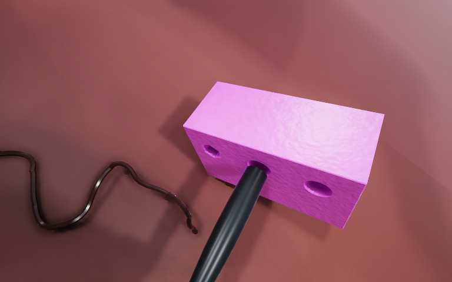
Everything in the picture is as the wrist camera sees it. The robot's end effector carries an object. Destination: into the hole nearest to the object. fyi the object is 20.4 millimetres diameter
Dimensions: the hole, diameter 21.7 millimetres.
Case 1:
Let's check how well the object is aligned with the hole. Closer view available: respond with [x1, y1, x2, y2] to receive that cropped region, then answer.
[160, 130, 290, 260]
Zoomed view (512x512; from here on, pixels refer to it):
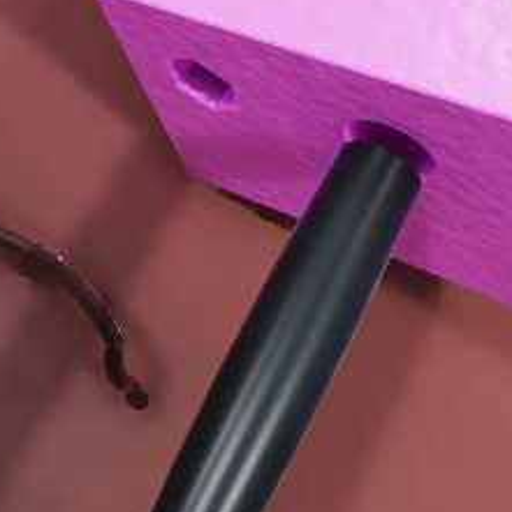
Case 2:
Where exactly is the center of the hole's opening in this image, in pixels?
(389, 151)
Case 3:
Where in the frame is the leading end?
(381, 165)
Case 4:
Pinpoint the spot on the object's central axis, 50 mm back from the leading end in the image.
(274, 378)
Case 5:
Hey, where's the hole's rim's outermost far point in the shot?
(379, 169)
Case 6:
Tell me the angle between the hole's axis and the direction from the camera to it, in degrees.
64.3 degrees
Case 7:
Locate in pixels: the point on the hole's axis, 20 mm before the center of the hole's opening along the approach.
(349, 229)
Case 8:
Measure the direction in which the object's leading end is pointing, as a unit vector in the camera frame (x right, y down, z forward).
[0.47, -0.76, 0.45]
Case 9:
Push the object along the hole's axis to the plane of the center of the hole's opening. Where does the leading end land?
(387, 154)
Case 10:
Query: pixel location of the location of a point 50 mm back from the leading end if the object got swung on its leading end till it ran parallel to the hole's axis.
(271, 376)
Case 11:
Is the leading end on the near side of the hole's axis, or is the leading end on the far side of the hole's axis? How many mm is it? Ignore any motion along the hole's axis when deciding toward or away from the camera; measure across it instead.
far side, 1.9 mm
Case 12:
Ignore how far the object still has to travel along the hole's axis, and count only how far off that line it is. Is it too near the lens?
No
